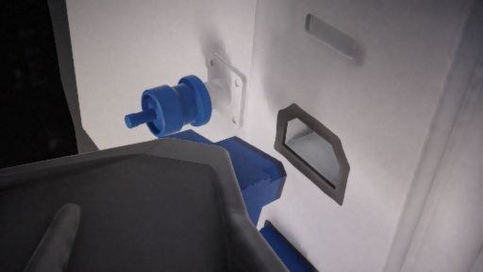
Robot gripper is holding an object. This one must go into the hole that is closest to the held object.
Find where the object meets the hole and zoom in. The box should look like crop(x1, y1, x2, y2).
crop(190, 60, 400, 270)
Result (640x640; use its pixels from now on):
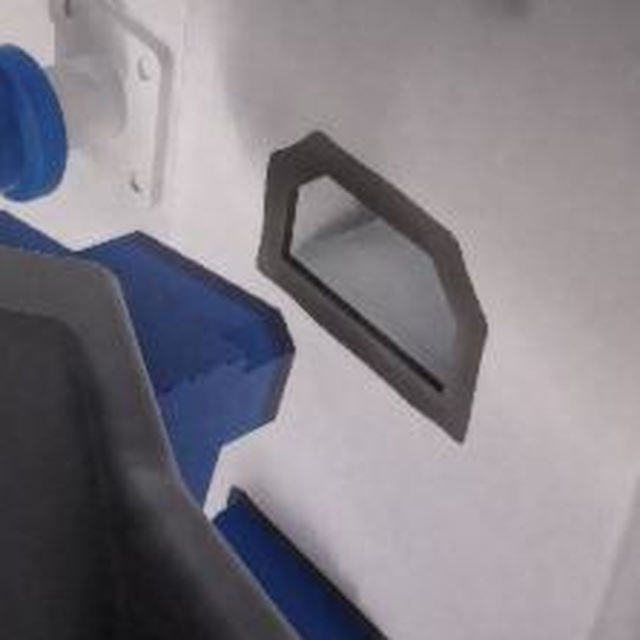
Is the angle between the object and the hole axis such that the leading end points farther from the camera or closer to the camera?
farther
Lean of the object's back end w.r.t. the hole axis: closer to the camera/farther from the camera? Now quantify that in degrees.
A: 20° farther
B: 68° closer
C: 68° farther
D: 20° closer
D
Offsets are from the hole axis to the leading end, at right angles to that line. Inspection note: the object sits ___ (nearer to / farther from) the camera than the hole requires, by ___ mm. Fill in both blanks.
Farther from, 2.4 mm
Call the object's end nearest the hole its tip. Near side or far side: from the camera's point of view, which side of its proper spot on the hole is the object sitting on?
Far side
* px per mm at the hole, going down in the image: 13.9
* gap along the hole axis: 13.4 mm
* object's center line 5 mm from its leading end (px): (150, 334)
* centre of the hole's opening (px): (366, 270)
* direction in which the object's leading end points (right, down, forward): [0.62, -0.21, 0.76]
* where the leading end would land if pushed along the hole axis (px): (341, 258)
